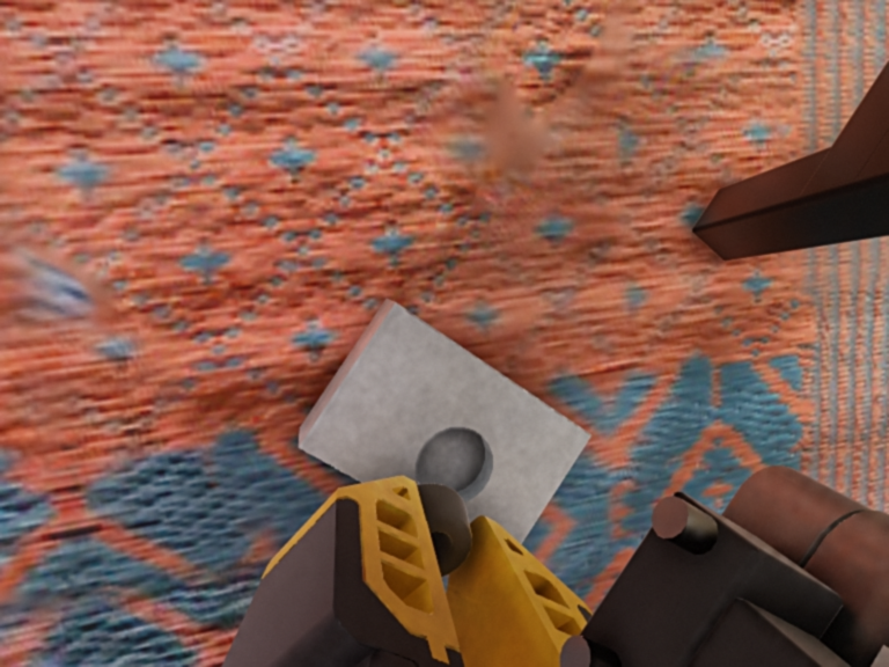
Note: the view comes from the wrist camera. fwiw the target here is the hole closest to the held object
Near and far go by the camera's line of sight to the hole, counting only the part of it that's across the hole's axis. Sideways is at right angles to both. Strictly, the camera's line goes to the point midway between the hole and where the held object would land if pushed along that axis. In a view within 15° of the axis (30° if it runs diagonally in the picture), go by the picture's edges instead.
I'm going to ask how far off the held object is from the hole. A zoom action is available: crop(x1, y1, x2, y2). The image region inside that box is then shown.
crop(250, 330, 540, 620)
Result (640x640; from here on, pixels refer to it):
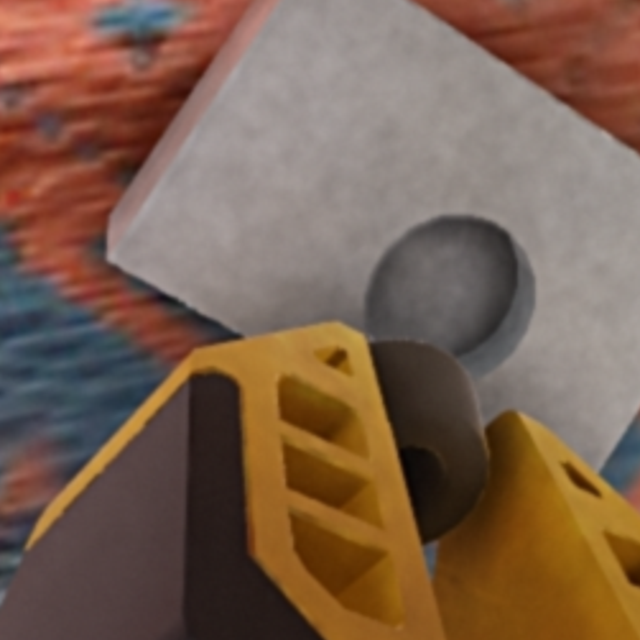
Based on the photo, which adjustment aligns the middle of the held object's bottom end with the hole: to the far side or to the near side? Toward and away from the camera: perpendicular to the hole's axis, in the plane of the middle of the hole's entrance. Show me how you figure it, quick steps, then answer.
Leading end at [383, 411], hole at [451, 301]
Gap along the axis ≈ 11.7 mm
Pushed straight in, it lands at [367, 374]
Its miss has a component of 17.3 px to the far side
Scale that way ≈ 6.28 px/mm
Offset = 17.3 / 6.28 = 2.8 mm
Answer: Near side
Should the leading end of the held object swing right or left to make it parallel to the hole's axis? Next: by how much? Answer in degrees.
9 deg left
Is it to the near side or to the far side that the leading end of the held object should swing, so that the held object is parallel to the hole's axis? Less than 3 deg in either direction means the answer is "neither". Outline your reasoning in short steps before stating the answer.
Leading end at [383, 411]
10 mm back along its center line: [397, 464]
If it were straight, that would be at [399, 446]
The difference has a component of 15.2 px to the far side
At about 7.04 px/mm, that's 15.2 / 7.04 = 2.2 mm
Its back end leans asin(2.2 / 10) = 13° that way, so its leading end points to the near side
Answer: Far side
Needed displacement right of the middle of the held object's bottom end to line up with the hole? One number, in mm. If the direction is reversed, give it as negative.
15.9
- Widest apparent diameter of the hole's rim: 181 px
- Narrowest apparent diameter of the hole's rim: 163 px
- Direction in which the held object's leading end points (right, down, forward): [-0.21, -0.38, 0.90]
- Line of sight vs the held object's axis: 43 deg
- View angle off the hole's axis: 26 deg
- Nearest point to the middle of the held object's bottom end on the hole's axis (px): [473, 332]
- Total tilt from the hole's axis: 15 deg
